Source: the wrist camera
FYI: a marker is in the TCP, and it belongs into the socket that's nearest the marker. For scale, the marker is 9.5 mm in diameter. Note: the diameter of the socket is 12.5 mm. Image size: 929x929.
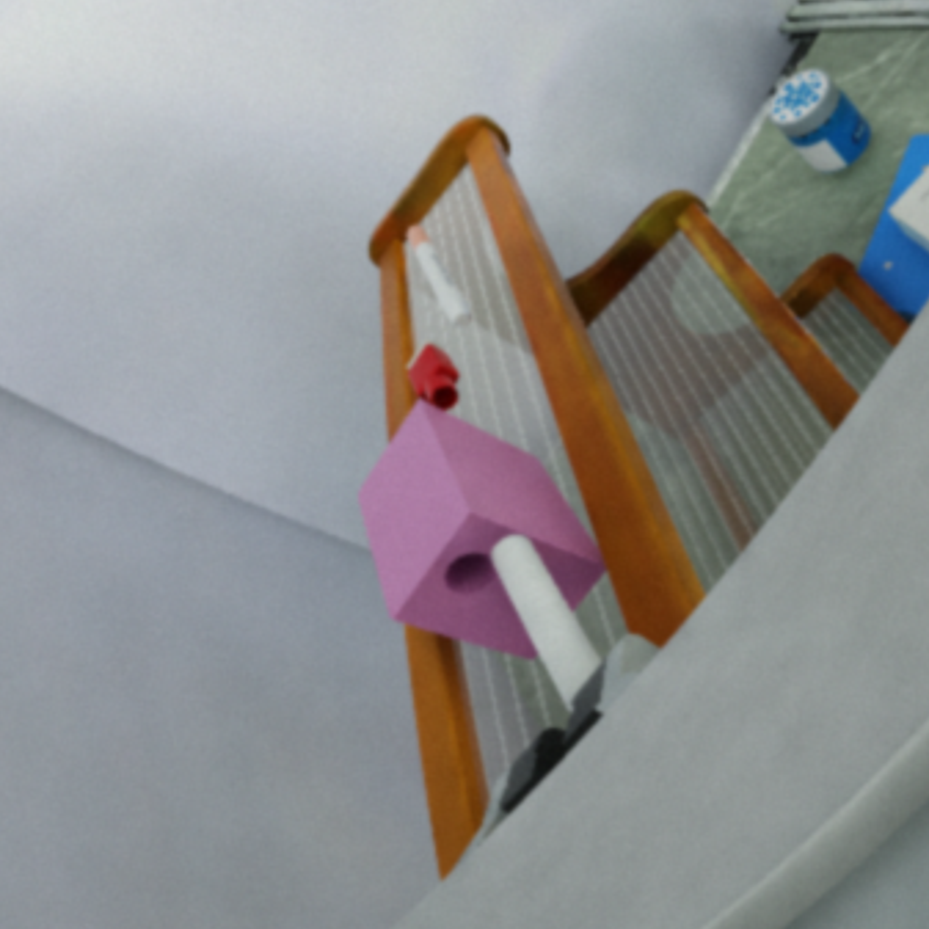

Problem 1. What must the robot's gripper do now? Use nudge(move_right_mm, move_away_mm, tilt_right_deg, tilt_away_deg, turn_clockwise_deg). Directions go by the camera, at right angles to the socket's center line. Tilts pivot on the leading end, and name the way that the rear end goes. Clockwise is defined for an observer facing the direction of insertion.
nudge(-10.6, 7.0, -1, 0, 0)

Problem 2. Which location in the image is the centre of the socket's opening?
(470, 573)

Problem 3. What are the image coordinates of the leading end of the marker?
(511, 552)

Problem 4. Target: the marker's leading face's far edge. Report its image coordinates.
(518, 566)

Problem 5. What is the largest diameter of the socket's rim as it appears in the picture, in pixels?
53

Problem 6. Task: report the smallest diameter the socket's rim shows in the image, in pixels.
39

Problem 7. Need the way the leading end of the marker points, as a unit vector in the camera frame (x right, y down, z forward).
[-0.39, -0.42, 0.82]

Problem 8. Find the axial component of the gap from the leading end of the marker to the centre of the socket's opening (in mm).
6.8

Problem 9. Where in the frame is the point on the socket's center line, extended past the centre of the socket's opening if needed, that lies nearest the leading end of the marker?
(478, 592)

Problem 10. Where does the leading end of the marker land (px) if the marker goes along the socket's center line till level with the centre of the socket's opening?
(502, 534)

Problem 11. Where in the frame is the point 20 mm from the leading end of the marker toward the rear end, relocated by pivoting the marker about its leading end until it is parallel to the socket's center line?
(542, 611)
